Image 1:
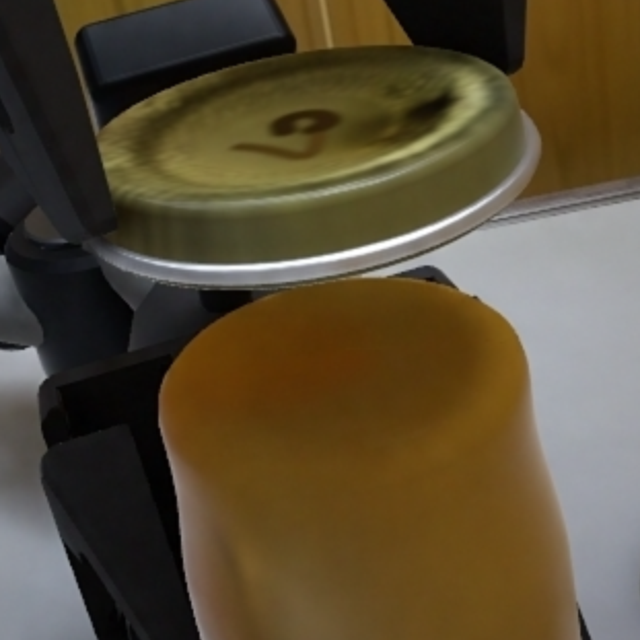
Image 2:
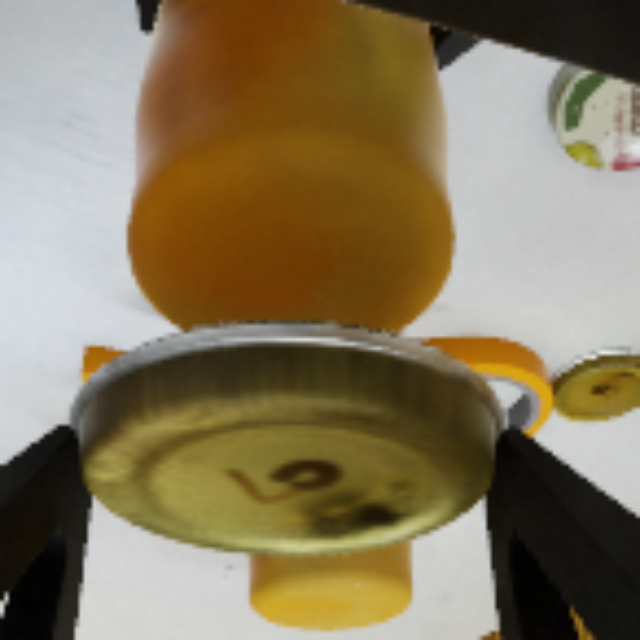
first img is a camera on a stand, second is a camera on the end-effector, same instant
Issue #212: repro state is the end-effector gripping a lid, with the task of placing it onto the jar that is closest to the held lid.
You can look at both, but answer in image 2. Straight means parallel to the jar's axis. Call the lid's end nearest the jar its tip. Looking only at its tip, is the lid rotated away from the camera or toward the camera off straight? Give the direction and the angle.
Toward the camera, 4°
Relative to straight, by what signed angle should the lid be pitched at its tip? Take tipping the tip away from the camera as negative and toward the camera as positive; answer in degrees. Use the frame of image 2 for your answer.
-4°
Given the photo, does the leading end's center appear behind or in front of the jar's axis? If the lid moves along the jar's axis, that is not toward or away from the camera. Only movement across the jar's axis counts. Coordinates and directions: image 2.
behind
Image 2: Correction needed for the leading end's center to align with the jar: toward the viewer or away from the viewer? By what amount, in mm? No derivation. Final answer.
toward, 2.2 mm
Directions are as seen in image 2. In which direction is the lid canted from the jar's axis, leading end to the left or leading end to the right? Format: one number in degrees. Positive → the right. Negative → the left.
1
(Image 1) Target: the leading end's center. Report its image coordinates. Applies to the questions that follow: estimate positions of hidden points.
(300, 180)
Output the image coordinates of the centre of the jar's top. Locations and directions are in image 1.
(330, 349)
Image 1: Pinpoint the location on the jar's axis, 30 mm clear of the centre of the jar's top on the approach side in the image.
(289, 149)
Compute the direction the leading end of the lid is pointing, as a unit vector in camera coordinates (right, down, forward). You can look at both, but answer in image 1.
[0.21, 0.89, 0.41]
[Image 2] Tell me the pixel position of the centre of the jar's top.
(290, 277)
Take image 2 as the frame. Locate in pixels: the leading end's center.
(287, 433)
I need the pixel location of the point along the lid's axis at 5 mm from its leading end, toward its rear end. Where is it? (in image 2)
(287, 466)
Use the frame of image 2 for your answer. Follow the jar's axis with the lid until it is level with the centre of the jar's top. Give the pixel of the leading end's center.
(287, 286)
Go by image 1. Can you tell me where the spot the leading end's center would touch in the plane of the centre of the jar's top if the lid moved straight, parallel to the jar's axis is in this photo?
(335, 355)
